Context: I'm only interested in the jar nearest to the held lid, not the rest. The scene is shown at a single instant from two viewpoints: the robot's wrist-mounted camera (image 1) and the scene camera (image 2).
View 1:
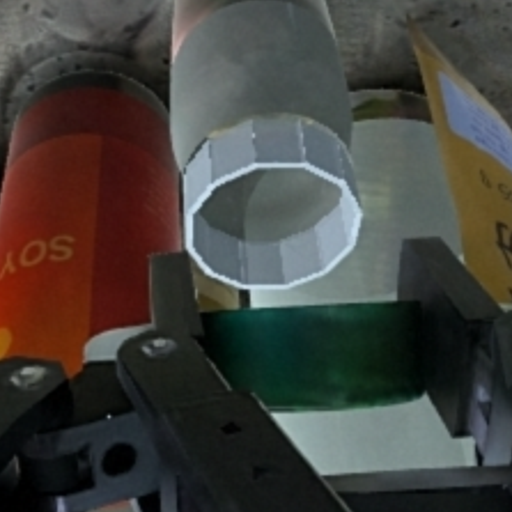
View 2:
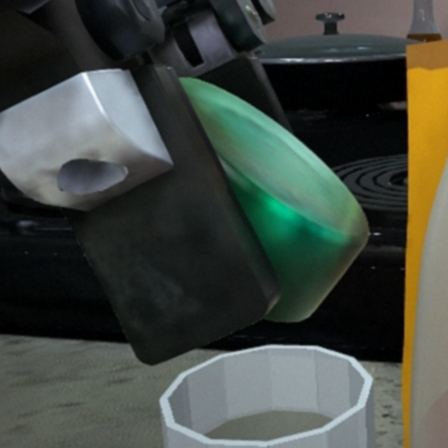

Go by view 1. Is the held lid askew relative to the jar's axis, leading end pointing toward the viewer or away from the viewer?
Toward
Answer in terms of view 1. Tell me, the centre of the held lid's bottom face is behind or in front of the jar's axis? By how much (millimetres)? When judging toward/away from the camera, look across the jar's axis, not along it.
In front, 7.4 mm
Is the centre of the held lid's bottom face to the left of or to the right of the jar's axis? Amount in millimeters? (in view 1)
Right, 3.8 mm
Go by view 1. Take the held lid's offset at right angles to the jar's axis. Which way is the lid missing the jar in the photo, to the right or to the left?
It's missing it to the right.
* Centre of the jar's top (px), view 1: [272, 230]
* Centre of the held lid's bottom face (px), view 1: [300, 302]
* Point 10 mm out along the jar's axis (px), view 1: [276, 265]
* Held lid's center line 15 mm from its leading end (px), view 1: [306, 385]
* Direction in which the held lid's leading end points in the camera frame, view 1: [-0.07, -1.00, -0.03]
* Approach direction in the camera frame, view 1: [0.00, -0.79, 0.62]
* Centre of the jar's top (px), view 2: [268, 389]
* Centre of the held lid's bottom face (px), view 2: [215, 235]
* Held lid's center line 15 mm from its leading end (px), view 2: [267, 168]
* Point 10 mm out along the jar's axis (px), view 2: [264, 335]
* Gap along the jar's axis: 27.2 mm
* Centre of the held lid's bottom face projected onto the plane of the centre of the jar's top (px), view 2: [228, 381]
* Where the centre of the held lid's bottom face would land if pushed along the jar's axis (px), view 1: [287, 201]
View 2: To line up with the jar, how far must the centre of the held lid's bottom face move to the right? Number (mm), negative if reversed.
6.8
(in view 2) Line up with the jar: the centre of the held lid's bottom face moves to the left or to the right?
Right
